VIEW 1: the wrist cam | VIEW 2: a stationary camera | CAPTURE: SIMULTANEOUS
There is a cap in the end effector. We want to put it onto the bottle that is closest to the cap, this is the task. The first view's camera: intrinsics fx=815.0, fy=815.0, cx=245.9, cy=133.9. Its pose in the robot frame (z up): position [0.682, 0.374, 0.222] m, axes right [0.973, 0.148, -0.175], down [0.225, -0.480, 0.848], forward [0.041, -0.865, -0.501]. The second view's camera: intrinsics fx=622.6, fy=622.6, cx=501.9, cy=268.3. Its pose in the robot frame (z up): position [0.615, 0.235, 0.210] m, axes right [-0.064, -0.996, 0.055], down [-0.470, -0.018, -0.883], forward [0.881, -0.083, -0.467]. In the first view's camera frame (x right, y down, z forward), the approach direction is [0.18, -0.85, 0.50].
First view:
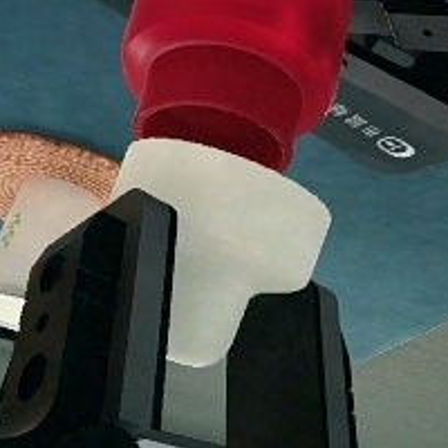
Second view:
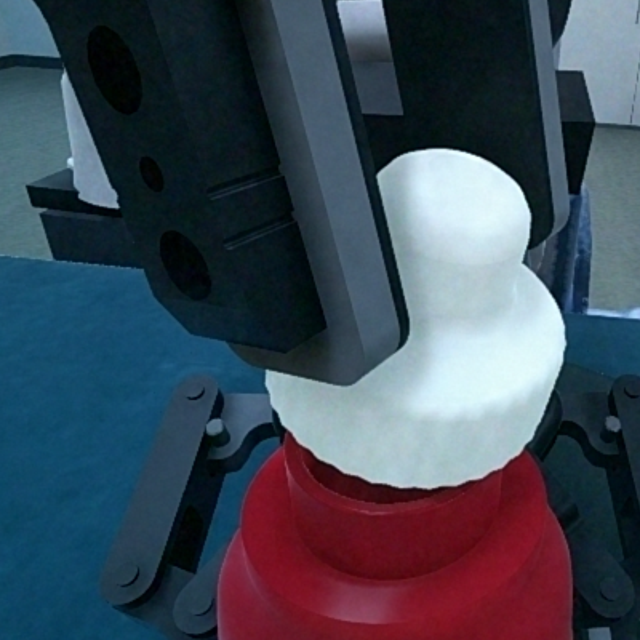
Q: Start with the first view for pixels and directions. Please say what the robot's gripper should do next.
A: Tilt the cap's rear end 7.8 degrees right and 11.2 degrees toward the camera, pivoting on its leading end. Move the cap 4.6 mm left. Then slide it straight on.

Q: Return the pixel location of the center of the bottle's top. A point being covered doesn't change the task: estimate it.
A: (212, 146)

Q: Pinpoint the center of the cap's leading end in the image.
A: (229, 185)

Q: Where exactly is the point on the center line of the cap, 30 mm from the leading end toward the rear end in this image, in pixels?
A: (170, 346)

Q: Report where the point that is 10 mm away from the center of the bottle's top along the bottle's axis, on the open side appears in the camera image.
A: (200, 194)

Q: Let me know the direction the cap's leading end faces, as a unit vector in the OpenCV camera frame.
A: [0.33, -0.89, 0.32]

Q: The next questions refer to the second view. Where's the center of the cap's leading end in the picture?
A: (411, 370)

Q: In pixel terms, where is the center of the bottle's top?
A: (397, 426)

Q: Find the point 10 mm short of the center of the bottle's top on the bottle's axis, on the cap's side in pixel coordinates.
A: (395, 368)

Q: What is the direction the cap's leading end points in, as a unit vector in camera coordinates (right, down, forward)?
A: [-0.26, 0.79, 0.55]

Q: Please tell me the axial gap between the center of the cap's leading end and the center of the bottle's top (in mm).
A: 6.2 mm

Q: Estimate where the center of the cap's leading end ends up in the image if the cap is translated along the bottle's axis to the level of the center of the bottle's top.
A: (411, 404)

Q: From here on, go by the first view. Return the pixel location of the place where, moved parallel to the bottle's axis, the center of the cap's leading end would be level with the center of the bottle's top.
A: (235, 156)
